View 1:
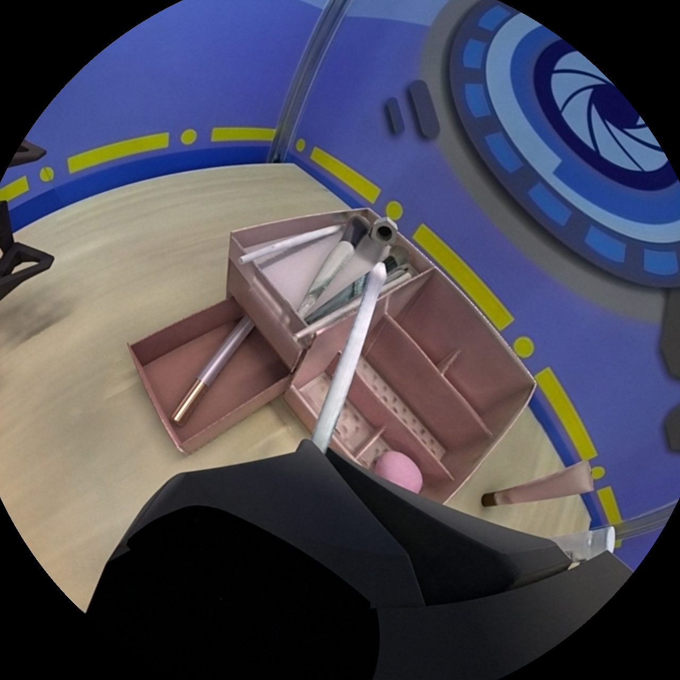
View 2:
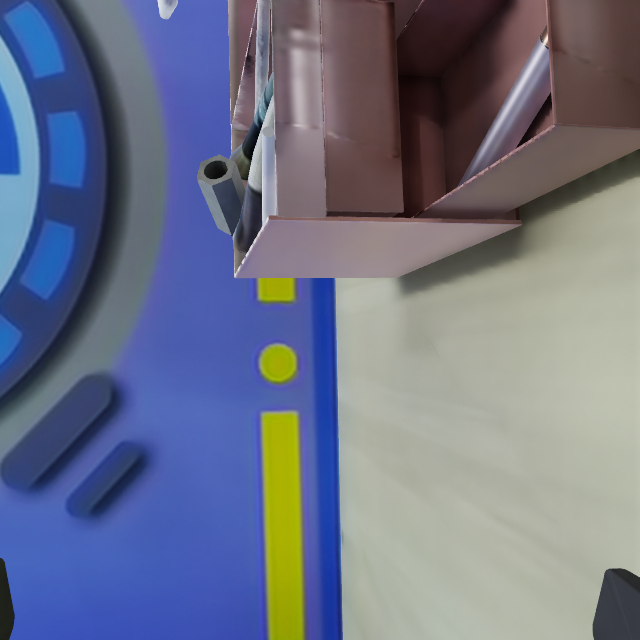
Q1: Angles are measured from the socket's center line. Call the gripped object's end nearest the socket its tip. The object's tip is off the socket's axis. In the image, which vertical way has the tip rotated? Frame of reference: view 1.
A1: Up

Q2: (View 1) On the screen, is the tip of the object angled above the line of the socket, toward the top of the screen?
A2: Yes

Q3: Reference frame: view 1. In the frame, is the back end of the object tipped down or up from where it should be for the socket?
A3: down

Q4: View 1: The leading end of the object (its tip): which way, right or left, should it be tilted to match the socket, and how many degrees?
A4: Left, 9°

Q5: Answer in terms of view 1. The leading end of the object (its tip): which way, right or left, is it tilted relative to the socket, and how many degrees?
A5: Right, 9°

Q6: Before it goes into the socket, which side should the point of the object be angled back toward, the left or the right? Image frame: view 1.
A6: It should be angled back toward the left.

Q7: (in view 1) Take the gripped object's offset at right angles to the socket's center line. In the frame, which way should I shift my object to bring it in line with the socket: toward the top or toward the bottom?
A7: top

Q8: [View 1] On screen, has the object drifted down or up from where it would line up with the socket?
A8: Down
